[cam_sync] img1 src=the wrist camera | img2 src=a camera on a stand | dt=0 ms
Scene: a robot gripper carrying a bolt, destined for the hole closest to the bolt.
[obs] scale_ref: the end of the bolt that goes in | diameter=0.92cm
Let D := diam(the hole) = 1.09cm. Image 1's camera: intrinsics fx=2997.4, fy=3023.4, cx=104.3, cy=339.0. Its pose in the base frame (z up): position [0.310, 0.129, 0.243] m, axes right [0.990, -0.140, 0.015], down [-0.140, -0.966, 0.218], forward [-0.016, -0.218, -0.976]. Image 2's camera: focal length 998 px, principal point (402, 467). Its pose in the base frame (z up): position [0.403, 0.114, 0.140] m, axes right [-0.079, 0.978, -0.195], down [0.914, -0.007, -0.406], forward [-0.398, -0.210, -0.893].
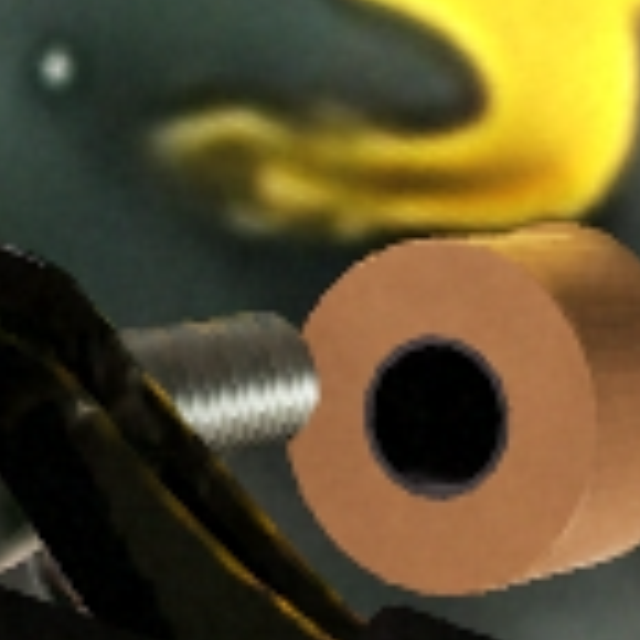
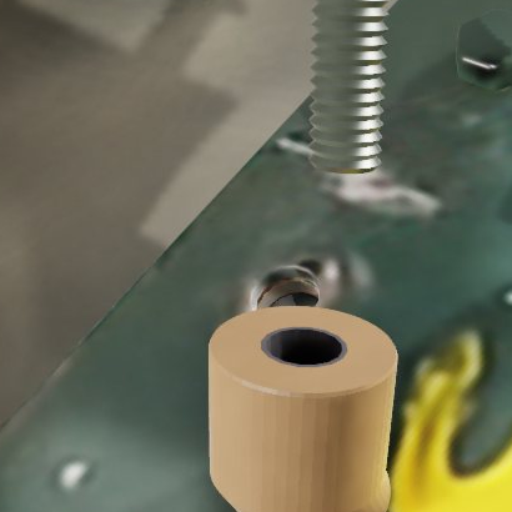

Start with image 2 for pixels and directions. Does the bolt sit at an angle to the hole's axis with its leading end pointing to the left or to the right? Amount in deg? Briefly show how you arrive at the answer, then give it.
Leading end at (344, 166)
10 mm back along its center line: (347, 84)
If it were straight, that would be at (350, 86)
The difference has a component of 2.7 px to the left
At about 8.16 px/mm, that's 2.7 / 8.16 = 0.3 mm
Its back end leans asin(0.3 / 10) = 2° that way, so its leading end points to the right
Answer: right, 2 deg

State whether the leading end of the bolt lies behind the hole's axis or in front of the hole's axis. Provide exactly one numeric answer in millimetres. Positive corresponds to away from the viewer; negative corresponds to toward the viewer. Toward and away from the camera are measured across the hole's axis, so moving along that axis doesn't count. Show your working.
Image 2: leading end at (344, 166), hole at (304, 346)
Image 1: leading end at (268, 378), hole at (435, 417)
Let g be the gap along the axis, d the offset away from image 2's camera, and s the offset to the right in image 2
s ≈ 4.1 mm
In image 2 it looks 23.1 mm out along the axis: 0.89 g + 0.46 d - 0.01 s = 23.1
In image 1 it looks 11.0 mm out along the axis: 0.46 g + 0.88 d + 0.07 s = 11.0
Solving: g = 27.0 mm, d = -1.9 mm
Answer: -1.9

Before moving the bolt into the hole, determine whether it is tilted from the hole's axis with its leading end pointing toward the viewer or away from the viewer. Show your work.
If it were straight, the bolt would be seen about 72° from end-on
It's seen about 78° from end-on
Its back end leans 78 - 72 = 6° away from the viewer, so its leading end points toward the viewer
Answer: toward

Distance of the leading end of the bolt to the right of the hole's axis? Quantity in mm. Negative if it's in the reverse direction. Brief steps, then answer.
Leading end at (344, 166), hole at (304, 346)
Gap along the axis ≈ 27.2 mm
Pushed straight in, it lands at (332, 354)
Its miss has a component of 28.4 px to the right
Scale that way ≈ 6.97 px/mm
Offset = 28.4 / 6.97 = 4.1 mm
Answer: 4.1
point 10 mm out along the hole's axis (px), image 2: (307, 282)
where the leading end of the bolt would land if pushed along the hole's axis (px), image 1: (447, 359)
